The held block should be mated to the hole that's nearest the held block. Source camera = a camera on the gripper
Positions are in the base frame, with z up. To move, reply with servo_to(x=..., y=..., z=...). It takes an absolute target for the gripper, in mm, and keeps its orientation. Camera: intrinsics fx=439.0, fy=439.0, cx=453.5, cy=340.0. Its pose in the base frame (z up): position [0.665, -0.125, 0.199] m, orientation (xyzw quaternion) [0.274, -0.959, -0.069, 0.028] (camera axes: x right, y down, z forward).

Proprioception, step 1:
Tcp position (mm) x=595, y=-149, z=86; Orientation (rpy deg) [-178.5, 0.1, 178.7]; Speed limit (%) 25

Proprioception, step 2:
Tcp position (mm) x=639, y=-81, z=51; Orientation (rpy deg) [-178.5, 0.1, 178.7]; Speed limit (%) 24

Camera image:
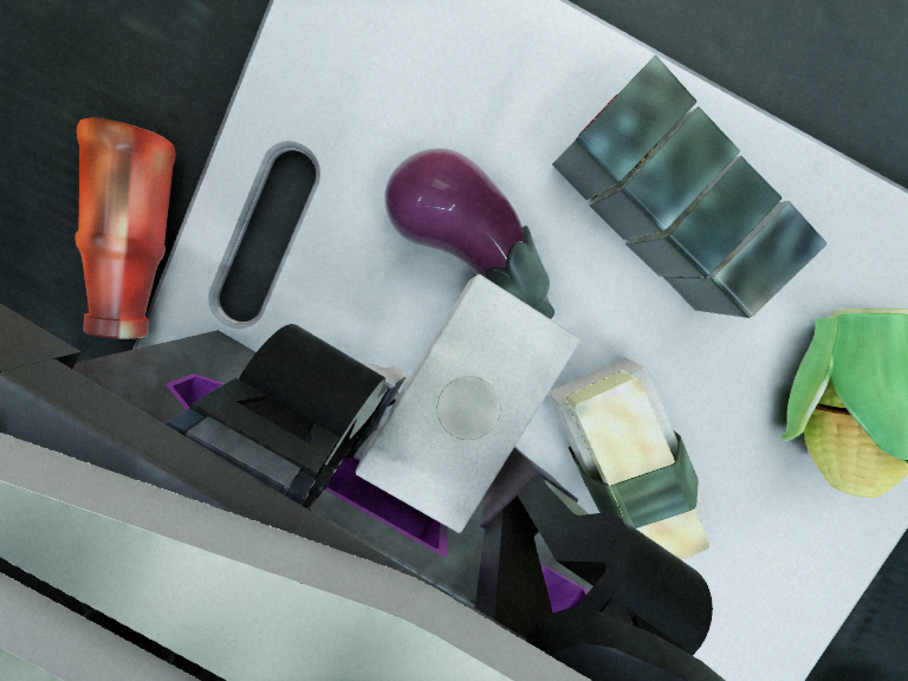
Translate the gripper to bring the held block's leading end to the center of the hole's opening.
servo_to(x=644, y=-75, z=50)
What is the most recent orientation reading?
[-178.5, 0.1, 178.7]
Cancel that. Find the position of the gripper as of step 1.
x=595, y=-149, z=86
